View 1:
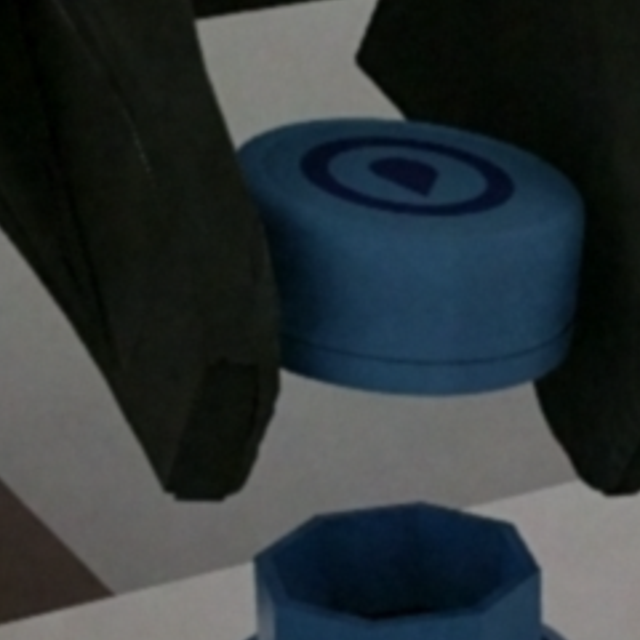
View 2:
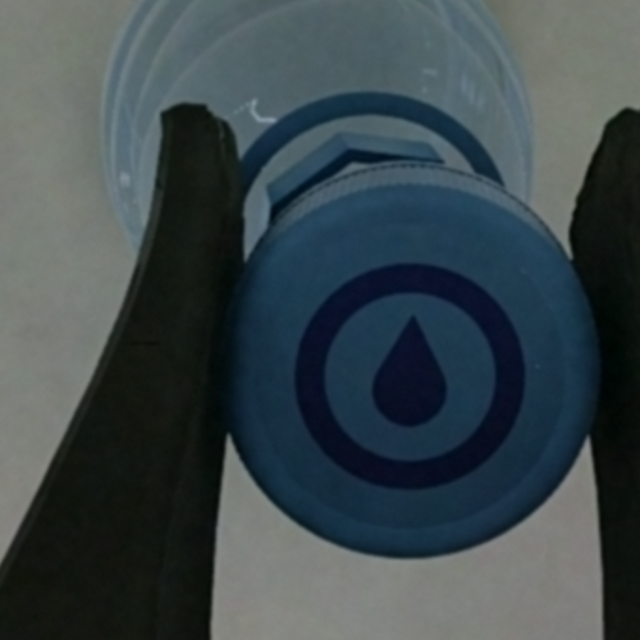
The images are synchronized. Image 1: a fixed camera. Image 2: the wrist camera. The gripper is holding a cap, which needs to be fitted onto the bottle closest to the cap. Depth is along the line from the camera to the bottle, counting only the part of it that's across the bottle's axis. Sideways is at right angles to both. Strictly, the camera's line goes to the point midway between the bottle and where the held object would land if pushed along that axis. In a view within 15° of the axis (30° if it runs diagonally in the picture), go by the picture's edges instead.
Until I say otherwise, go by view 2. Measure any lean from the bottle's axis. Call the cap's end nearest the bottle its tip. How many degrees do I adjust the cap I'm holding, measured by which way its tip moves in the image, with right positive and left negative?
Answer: -5°
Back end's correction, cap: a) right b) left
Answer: a
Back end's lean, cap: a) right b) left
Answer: b
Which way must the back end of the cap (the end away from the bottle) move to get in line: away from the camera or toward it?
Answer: Away from the camera
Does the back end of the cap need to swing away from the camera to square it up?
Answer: Yes
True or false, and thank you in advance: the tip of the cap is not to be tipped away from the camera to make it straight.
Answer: True
